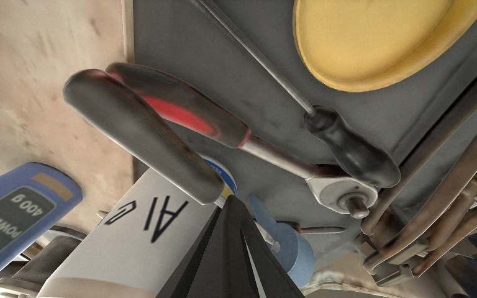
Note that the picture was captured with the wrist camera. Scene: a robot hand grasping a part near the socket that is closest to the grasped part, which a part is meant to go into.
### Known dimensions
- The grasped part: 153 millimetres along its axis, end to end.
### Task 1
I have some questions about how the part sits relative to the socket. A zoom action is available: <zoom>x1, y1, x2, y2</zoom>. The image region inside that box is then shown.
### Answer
<zoom>210, 198, 310, 298</zoom>
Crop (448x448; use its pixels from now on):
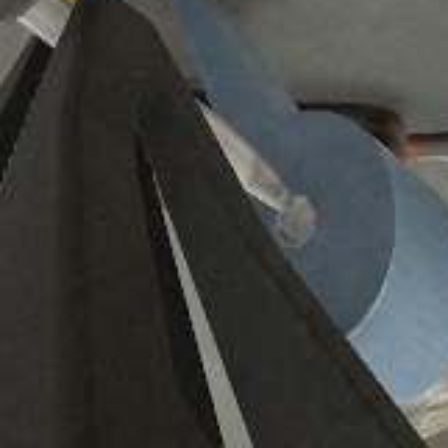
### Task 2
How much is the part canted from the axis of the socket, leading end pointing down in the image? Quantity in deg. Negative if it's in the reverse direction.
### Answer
+3
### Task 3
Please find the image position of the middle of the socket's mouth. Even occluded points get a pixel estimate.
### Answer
(294, 220)
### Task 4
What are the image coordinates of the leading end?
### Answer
(286, 202)
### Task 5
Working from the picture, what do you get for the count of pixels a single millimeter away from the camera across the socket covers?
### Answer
4.9
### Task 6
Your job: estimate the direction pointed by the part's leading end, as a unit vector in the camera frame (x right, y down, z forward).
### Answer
[0.65, 0.69, 0.32]
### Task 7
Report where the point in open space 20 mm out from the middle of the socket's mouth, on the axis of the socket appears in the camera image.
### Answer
(220, 167)
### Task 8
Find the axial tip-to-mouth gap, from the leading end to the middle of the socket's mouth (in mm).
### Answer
3.6
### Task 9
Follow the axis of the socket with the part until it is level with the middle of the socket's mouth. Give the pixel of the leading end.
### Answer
(299, 211)
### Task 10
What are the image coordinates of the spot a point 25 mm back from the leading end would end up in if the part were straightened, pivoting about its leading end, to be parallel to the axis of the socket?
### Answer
(192, 132)
